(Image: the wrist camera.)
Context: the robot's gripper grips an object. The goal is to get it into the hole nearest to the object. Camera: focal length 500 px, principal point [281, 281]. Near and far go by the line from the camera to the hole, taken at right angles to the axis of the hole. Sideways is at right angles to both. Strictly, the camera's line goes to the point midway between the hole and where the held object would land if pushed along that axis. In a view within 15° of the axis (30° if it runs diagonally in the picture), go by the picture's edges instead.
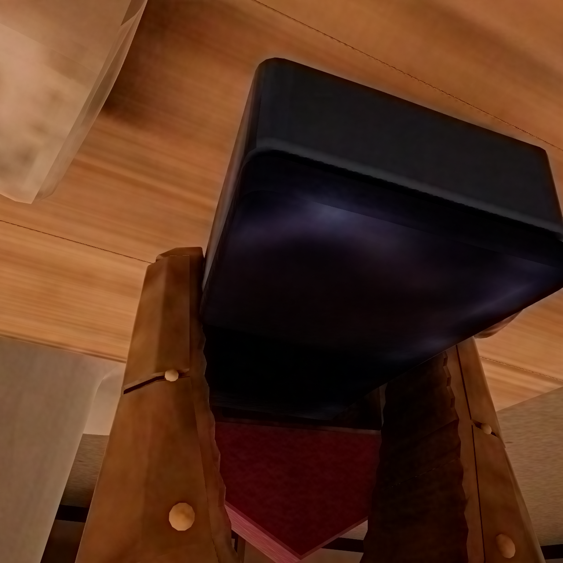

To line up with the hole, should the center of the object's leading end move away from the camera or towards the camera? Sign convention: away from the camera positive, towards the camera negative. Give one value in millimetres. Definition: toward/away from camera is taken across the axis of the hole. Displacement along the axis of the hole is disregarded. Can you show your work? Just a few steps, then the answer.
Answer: Leading end at [258, 373], hole at [303, 382]
Gap along the axis ≈ 7.4 mm
Pushed straight in, it lands at [256, 380]
Its miss has a component of 16.7 px towards the camera
Scale that way ≈ 2.35 px/mm
Offset = 16.7 / 2.35 = 7.1 mm
So: 7.1
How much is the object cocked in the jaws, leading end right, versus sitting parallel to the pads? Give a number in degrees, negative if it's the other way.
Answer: 0
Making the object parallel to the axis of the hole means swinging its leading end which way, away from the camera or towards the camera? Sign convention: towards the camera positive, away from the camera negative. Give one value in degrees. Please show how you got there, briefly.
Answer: Leading end at [258, 373]
50 mm back along its center line: [298, 325]
If it were straight, that would be at [277, 308]
The difference has a component of 7.4 px towards the camera
At about 2.9 px/mm, that's 7.4 / 2.9 = 2.6 mm
Its tail end leans asin(2.6 / 50) = 3° that way, so its leading end points away from the camera
So: 3
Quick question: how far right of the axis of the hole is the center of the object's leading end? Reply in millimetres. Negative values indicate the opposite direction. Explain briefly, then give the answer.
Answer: Leading end at [258, 373], hole at [303, 382]
Gap along the axis ≈ 7.4 mm
Pushed straight in, it lands at [256, 380]
Its miss has a component of 44.5 px left
Scale that way ≈ 2.53 px/mm
Offset = 44.5 / 2.53 = 17.6 mm
So: -17.6
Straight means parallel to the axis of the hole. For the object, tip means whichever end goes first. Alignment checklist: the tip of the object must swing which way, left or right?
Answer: right
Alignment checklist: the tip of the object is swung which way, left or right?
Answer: left
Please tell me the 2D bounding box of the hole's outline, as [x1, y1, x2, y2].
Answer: [221, 336, 382, 430]
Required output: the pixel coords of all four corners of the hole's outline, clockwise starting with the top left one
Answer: [229, 336], [376, 351], [382, 430], [221, 416]
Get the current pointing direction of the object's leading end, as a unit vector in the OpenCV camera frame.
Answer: [-0.27, 0.44, 0.86]
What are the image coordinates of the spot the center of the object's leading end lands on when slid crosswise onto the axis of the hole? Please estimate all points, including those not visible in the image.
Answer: [307, 375]
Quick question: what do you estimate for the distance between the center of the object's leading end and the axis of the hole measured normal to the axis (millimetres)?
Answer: 19.0 mm
